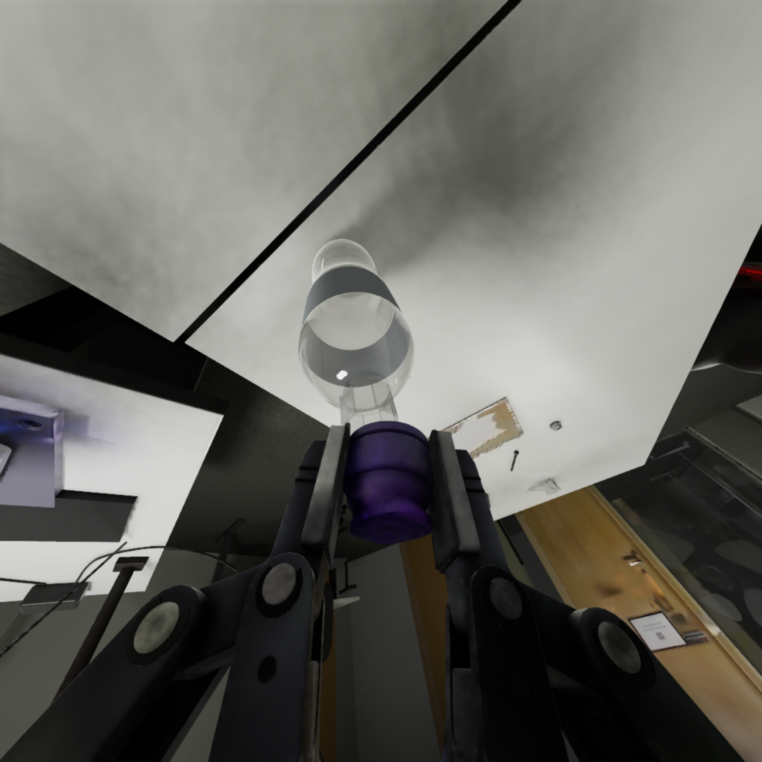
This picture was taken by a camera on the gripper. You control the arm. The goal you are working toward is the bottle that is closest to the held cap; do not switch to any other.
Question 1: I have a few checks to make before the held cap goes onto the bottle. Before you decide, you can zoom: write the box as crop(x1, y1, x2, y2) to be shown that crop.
crop(270, 340, 530, 600)
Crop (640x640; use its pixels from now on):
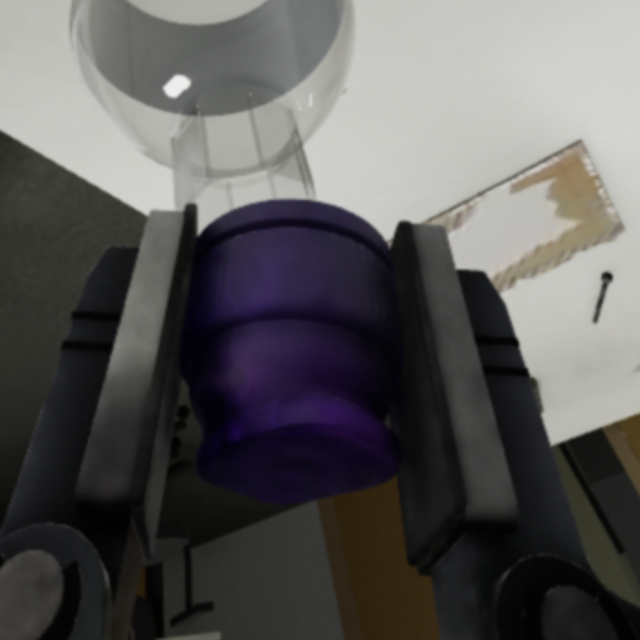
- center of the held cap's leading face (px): (290, 267)
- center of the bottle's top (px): (251, 214)
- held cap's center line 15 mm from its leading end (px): (290, 359)
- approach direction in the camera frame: [-0.17, -0.65, 0.74]
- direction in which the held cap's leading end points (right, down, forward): [0.03, -0.61, 0.80]
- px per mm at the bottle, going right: 5.5
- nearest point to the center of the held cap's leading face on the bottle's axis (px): (264, 288)
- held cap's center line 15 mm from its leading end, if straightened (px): (312, 362)
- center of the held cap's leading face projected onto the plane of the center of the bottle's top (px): (274, 193)

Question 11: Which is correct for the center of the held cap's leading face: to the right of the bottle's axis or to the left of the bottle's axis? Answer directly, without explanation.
right

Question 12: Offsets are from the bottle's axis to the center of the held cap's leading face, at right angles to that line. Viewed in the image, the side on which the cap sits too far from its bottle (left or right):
Right

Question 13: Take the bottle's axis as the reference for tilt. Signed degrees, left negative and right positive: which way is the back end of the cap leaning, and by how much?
-11°

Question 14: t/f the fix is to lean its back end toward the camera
false

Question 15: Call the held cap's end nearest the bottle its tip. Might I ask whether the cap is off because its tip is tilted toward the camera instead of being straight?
No

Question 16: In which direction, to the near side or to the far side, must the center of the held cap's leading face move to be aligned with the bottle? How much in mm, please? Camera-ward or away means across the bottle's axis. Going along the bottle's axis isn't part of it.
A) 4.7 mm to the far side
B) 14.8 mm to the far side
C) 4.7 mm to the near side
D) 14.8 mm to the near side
A

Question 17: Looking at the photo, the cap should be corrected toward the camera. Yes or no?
No
